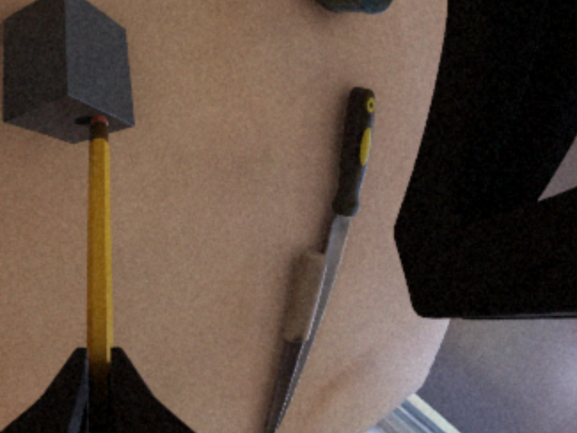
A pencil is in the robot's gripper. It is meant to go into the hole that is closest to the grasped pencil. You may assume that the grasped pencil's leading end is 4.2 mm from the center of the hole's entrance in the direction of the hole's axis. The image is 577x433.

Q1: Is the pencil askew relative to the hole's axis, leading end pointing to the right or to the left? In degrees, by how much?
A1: right, 3°
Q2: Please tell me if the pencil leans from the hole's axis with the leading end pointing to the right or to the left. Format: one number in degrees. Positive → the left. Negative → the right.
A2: -3
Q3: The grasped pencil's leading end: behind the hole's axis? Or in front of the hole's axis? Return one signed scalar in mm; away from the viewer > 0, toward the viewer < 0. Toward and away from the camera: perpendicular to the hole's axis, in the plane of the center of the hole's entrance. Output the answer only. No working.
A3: -9.3
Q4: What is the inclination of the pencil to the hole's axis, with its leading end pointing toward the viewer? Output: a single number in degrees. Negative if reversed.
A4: -27
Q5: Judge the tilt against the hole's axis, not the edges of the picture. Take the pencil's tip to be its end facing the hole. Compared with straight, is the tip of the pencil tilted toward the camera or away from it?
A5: The tip is tilted 27° away from the camera.
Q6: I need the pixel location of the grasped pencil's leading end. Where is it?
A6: (99, 120)
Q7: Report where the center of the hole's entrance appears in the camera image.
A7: (85, 120)
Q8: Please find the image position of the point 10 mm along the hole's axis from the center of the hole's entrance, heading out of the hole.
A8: (86, 142)
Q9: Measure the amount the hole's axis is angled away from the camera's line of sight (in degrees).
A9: 68°
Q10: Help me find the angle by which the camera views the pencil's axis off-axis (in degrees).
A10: 42°
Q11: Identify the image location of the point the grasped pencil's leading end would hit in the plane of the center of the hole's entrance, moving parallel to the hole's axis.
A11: (98, 111)
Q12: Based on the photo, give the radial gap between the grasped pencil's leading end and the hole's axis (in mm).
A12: 10.8 mm
